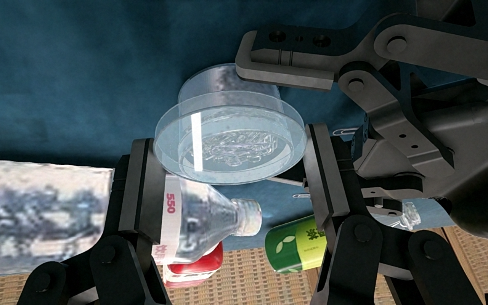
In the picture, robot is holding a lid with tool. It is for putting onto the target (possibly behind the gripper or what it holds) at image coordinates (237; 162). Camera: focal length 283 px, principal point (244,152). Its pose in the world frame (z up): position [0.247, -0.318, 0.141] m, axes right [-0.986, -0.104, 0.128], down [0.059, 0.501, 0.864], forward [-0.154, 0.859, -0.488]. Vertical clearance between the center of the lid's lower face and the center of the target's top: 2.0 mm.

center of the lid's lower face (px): (231,140)
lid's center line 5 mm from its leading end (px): (231,150)
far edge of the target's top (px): (240,184)
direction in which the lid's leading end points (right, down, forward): [-0.07, -0.87, 0.50]
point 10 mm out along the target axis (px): (239,180)

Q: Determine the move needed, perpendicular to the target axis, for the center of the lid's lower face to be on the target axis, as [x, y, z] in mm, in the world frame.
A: [-5.1, 24.2, 0.0]

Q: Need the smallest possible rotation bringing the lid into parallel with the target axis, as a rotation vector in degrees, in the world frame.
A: [0, -3, 0]

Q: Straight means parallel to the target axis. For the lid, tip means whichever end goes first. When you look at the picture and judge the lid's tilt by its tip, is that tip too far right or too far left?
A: The tip is too far right.

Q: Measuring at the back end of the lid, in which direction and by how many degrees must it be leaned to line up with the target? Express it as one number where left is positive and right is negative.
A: -3°

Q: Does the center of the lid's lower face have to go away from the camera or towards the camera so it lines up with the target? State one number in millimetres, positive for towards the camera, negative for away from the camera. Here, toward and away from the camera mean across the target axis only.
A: -25

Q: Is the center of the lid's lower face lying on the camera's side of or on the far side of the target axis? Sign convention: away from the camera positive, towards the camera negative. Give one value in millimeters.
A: -25

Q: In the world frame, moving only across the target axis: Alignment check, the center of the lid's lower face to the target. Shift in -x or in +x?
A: -x
